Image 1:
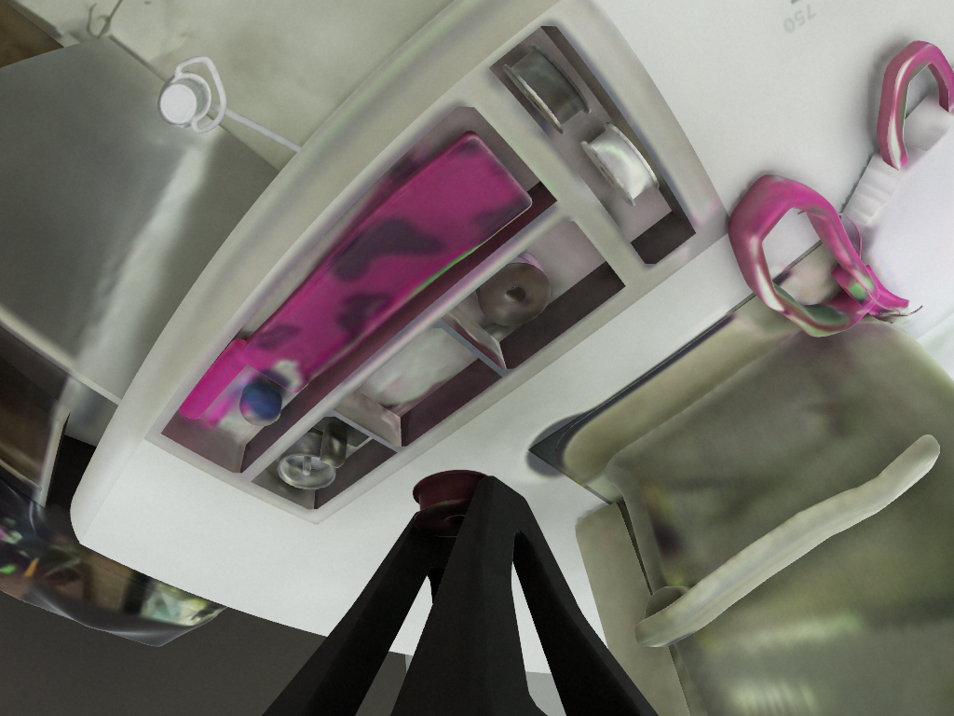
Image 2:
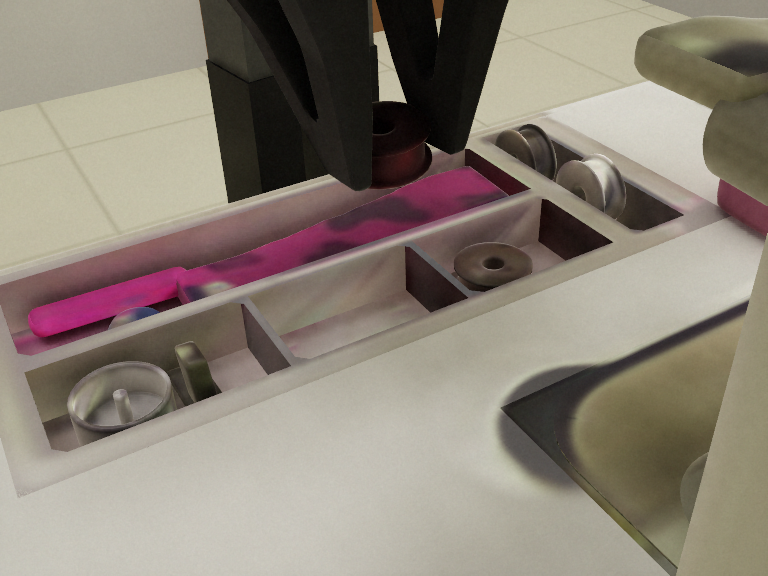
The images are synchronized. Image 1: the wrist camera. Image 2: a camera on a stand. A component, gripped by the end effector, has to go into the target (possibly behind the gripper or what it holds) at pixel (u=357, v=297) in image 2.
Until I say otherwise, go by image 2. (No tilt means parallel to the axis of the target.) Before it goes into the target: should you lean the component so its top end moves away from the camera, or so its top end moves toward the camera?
away
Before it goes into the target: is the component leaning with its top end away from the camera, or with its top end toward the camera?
toward
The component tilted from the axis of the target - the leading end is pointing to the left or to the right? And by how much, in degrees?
3 degrees right
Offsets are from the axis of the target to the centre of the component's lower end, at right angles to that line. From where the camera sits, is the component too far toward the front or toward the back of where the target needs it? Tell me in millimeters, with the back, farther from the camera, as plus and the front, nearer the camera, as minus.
-1.4 mm
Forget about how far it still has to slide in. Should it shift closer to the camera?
No
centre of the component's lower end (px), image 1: (453, 490)
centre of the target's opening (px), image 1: (416, 393)
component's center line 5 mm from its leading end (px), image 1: (455, 508)
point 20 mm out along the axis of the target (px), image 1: (419, 445)
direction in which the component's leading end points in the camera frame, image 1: [-0.12, -0.73, 0.67]
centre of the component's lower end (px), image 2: (383, 161)
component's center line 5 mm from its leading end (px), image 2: (381, 141)
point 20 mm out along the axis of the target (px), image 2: (352, 224)
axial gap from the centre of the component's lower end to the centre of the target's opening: 36.1 mm
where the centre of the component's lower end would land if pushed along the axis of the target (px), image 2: (388, 299)
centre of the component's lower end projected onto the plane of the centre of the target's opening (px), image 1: (441, 390)
